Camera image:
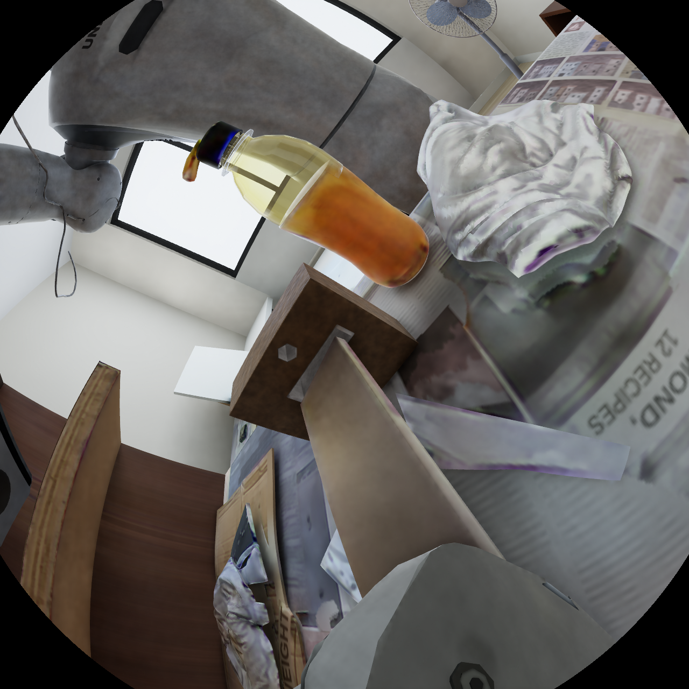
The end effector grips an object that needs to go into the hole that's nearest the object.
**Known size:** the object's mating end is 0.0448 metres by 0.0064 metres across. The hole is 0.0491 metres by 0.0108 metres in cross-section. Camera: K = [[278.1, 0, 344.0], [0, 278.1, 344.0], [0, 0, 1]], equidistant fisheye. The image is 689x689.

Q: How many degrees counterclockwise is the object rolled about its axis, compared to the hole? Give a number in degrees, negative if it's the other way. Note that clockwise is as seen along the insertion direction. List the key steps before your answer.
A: Across its leading end, its midline runs from [304, 404] to [340, 337]
Matched to the hole, that would run from [301, 403] to [343, 339]
So it's rolled about 5° counterclockwise
So: 5
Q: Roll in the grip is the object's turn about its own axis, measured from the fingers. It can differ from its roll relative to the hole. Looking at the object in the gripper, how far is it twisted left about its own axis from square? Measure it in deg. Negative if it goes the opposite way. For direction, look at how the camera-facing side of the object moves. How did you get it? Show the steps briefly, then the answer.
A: Across its leading end, its midline runs from [304, 404] to [340, 337]
Square in the fingers, that would run from [308, 405] to [336, 336]
So it's rolled about 6° right
So: -6
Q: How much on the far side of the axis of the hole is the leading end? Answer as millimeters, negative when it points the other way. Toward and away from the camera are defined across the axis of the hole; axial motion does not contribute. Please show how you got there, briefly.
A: Leading end at [321, 372], hole at [318, 366]
Gap along the axis ≈ 2.9 mm
Pushed straight in, it lands at [320, 369]
Its miss has a component of 3.1 px away from the camera
Scale that way ≈ 1.46 px/mm
Offset = 3.1 / 1.46 = 2.1 mm
So: 2.1
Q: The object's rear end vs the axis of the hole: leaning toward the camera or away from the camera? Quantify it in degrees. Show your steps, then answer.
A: If it were straight, the object would be seen about 37° from end-on
It's seen about 32° from end-on
Its rear end leans 37 - 32 = 5° toward the camera, so its leading end points away from the camera
So: toward, 5°
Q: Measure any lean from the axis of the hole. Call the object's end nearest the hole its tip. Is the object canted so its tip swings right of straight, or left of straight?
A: Left
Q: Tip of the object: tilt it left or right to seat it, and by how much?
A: Right by 4°
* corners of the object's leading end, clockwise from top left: [334, 335], [345, 339], [309, 405], [299, 402]
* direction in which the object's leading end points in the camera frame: [-0.28, -0.39, 0.87]
